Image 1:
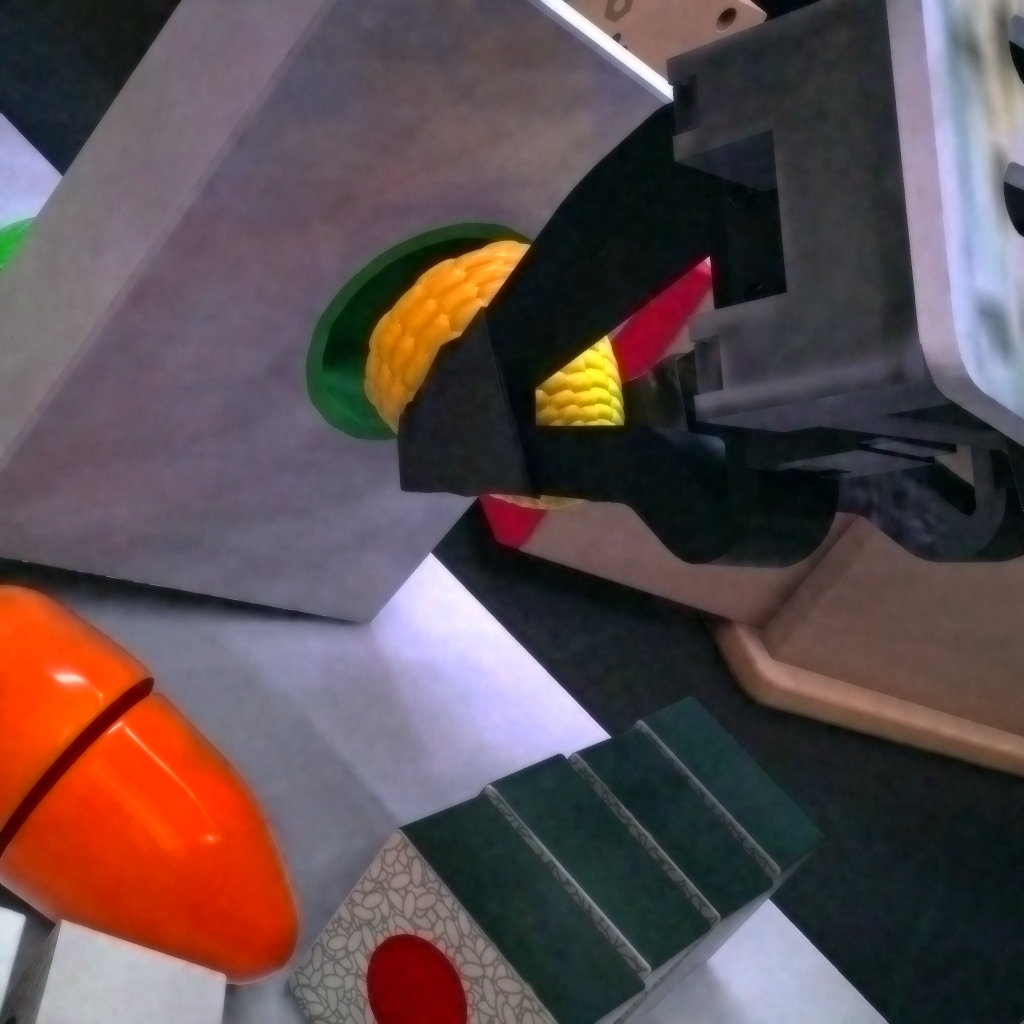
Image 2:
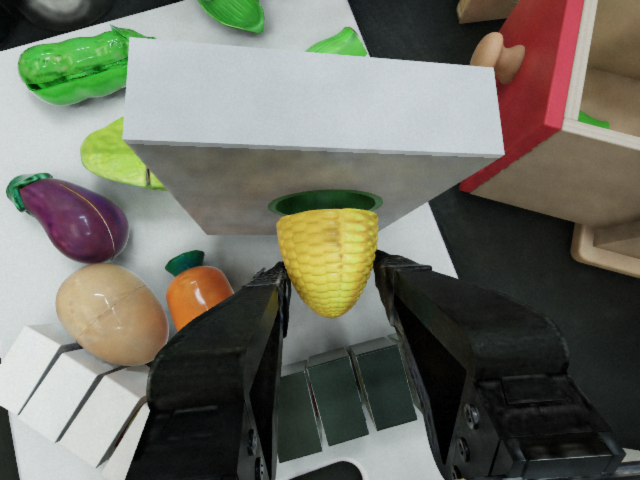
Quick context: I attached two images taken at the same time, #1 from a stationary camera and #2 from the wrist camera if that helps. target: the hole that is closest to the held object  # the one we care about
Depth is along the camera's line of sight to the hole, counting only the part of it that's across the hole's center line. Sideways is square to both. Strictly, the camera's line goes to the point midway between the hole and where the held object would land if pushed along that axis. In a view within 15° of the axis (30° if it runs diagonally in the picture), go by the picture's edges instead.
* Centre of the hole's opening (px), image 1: (432, 334)
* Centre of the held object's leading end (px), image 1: (469, 335)
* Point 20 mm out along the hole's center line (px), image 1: (488, 407)
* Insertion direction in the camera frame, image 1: [-0.50, -0.67, 0.54]
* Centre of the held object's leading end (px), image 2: (327, 220)
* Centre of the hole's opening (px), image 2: (325, 206)
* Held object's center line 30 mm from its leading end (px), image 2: (331, 296)
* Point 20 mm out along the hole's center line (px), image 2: (327, 253)
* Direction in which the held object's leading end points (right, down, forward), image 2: [-0.05, -0.98, 0.17]
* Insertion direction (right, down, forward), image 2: [-0.03, -0.99, 0.17]
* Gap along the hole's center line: 7.3 mm
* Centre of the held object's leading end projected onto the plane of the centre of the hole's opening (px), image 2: (326, 203)
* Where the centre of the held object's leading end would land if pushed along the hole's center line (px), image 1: (449, 310)
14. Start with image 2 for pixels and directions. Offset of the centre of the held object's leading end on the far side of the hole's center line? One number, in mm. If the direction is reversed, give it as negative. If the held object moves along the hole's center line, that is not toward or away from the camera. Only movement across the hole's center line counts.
-5.4
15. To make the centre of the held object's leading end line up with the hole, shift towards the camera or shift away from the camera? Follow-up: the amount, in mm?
Away, 5.4 mm
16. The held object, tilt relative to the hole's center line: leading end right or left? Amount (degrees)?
Left, 1.1 degrees
